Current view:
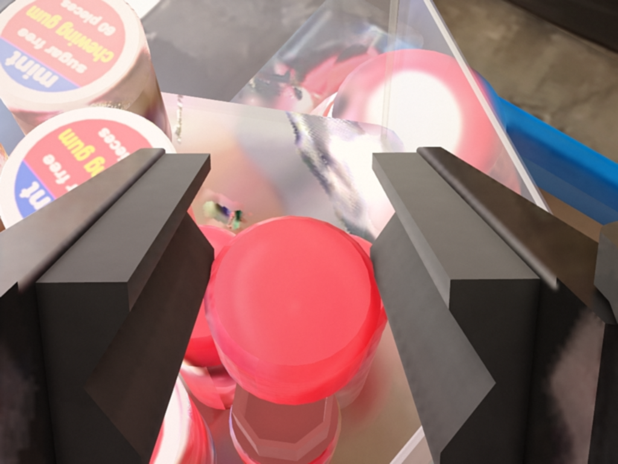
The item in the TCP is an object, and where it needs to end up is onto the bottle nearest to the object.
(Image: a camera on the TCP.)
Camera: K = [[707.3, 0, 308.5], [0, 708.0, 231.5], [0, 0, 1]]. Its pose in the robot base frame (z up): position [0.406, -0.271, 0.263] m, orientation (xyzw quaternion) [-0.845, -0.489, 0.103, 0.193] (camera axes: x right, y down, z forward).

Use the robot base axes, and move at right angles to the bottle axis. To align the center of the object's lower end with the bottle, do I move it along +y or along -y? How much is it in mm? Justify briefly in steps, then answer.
Move right ≈ -2.2 mm, along [0.50, 0.87, 0.00]
Move down in the image ≈ 5.8 mm, along [0.87, -0.50, 0.00]
y: -2.2 × 0.87 + 5.8 × -0.5 = -4.8 mm
Final answer: 4.8 mm -y
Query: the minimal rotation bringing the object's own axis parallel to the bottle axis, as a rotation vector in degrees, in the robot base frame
[0, 0, 0]
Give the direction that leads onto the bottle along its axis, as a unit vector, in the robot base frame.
[0.00, 0.00, -1.00]
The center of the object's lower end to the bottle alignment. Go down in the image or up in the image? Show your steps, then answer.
Leading end at [292, 326], bottle at [283, 397]
Gap along the axis ≈ 34.1 mm
Pushed straight on, it lands at [293, 371]
Its miss has a component of 25.4 px up in the image
Scale that way ≈ 4.41 px/mm
Offset = 25.4 / 4.41 = 5.8 mm
Final answer: Down
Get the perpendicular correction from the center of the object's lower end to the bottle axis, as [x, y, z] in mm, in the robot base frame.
[3.9, -4.8, 0.0]
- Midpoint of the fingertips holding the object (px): [291, 209]
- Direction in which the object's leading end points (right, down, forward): [-0.02, 0.43, 0.90]
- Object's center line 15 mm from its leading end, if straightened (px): [292, 298]
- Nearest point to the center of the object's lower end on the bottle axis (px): [280, 356]
